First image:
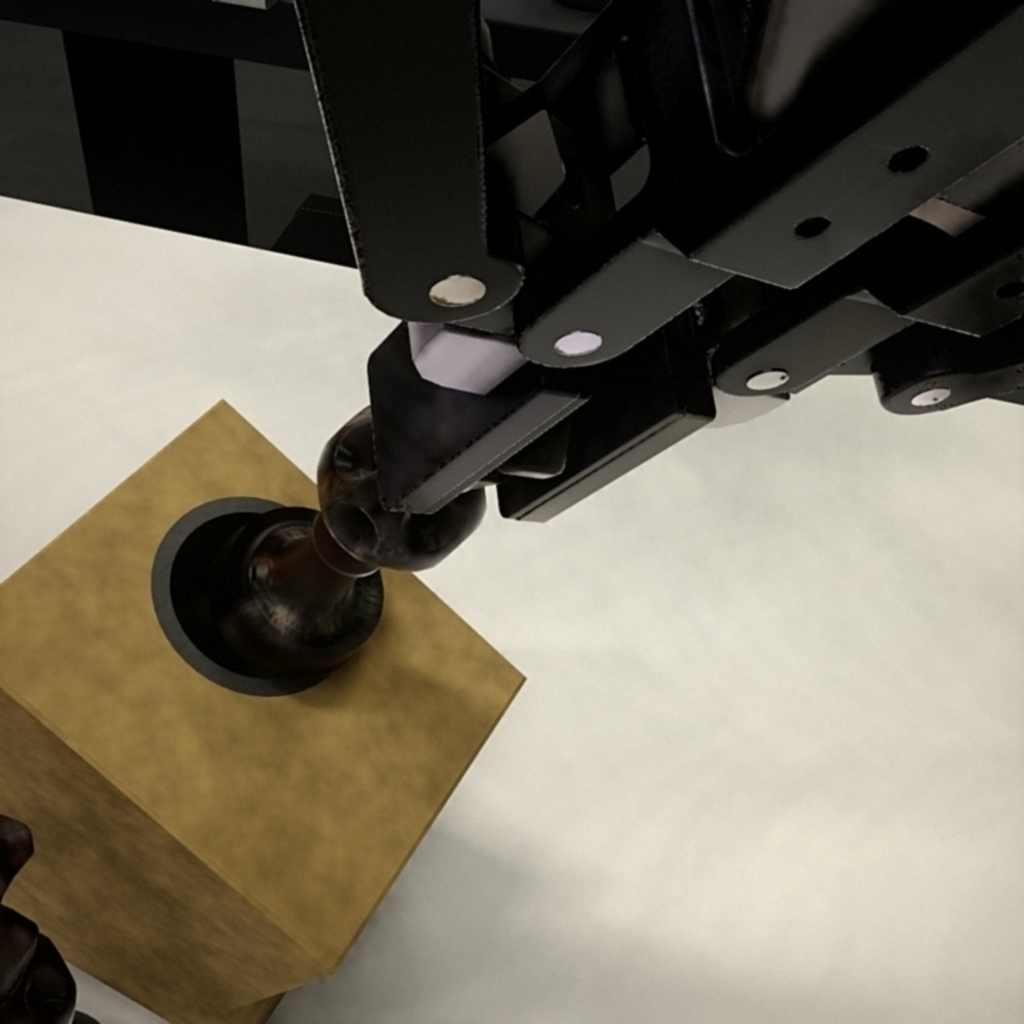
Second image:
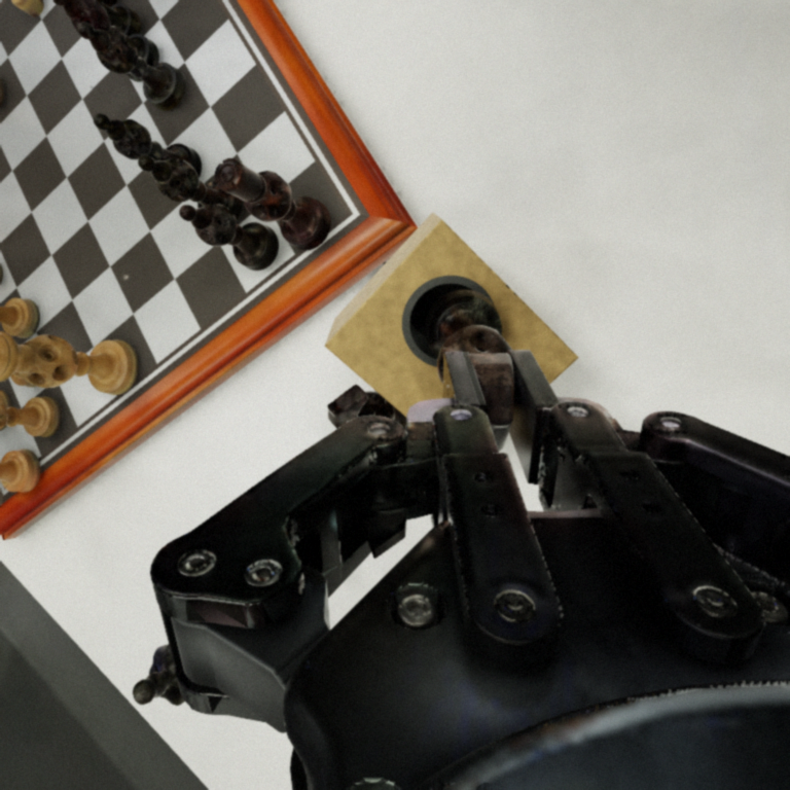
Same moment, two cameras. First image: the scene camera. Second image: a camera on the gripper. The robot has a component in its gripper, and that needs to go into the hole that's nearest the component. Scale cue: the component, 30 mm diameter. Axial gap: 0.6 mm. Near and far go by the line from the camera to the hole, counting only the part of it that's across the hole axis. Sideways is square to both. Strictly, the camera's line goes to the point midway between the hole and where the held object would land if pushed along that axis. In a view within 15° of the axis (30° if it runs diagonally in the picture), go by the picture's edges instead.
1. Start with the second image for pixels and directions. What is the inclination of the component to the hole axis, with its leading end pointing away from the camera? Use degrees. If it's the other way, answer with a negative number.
0
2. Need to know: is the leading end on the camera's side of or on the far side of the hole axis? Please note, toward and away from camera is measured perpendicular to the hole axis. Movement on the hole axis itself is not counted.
Far side
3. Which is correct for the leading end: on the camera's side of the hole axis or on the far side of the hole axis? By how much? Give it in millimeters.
Far side, 3.5 mm
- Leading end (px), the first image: (289, 600)
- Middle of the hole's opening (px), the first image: (259, 593)
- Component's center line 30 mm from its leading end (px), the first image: (361, 528)
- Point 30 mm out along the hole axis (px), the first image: (327, 519)
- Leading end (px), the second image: (462, 326)
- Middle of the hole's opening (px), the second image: (449, 323)
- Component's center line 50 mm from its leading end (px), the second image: (482, 365)
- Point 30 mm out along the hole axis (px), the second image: (457, 343)
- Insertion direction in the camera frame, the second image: [-0.01, -0.35, 0.94]
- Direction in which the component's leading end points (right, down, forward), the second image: [-0.02, -0.35, 0.94]
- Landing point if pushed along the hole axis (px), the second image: (461, 326)
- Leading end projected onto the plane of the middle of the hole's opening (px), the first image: (287, 601)
